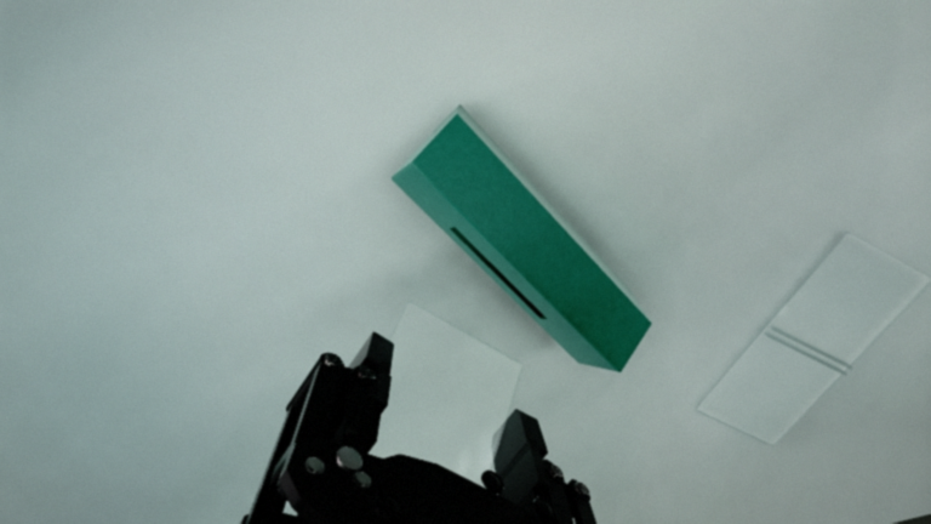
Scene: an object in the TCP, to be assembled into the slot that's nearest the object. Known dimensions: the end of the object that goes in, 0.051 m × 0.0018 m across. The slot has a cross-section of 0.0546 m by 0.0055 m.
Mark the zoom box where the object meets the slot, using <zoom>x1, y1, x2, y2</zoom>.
<zoom>320, 160, 670, 510</zoom>
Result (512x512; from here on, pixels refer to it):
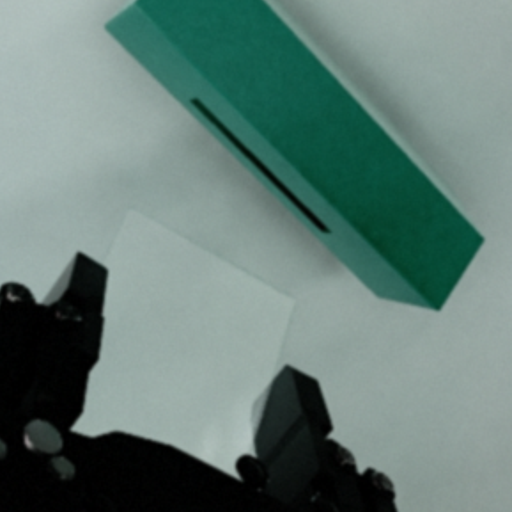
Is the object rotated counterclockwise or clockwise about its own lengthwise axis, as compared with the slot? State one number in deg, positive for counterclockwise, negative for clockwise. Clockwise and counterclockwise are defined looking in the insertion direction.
7
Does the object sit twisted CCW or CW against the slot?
It sits twisted 7° CCW.
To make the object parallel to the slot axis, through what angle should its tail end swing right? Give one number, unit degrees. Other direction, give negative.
-15
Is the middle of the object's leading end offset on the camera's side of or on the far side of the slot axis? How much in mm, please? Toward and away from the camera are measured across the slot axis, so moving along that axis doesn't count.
camera's side, 8 mm
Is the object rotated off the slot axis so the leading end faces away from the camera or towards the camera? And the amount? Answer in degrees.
away, 13°
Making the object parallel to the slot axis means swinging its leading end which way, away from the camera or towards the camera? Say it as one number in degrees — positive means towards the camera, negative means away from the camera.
13
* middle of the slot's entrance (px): (262, 168)
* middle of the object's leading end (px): (216, 253)
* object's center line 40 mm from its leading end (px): (157, 408)
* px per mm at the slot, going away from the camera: 1.2
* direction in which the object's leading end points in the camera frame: [0.33, -0.79, 0.51]
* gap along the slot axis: 28 mm
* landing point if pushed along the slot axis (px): (280, 170)
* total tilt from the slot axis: 20°
